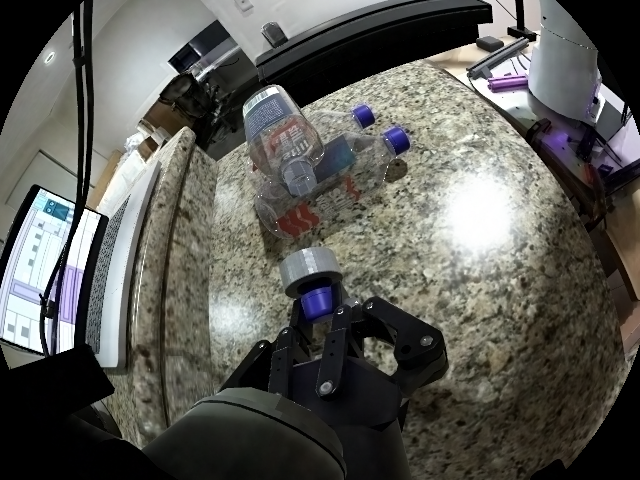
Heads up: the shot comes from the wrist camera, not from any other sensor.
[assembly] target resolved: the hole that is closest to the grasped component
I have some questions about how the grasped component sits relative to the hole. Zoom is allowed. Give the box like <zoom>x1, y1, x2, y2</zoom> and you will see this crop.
<zoom>280, 230, 380, 330</zoom>
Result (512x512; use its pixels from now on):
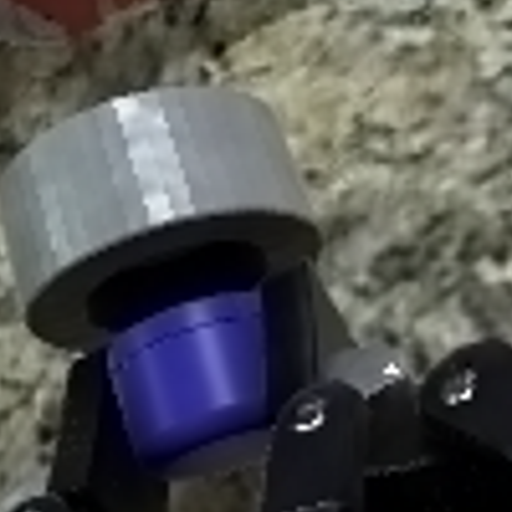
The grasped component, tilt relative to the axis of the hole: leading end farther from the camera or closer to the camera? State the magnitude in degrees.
0°
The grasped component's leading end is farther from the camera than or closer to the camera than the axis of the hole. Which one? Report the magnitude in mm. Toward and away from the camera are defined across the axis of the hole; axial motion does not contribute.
Unclear from this view: probably between 8 mm closer and 2 mm farther. A closer look or another angle would help.
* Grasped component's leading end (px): (195, 333)
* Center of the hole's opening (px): (177, 289)
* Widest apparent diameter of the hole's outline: 196 px
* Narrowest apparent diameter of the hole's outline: 73 px
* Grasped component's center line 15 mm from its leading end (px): (223, 420)
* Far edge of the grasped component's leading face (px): (204, 361)
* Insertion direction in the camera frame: [-0.29, -0.79, 0.54]
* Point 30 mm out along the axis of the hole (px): (231, 458)
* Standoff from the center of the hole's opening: 10 mm
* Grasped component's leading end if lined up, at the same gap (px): (193, 341)
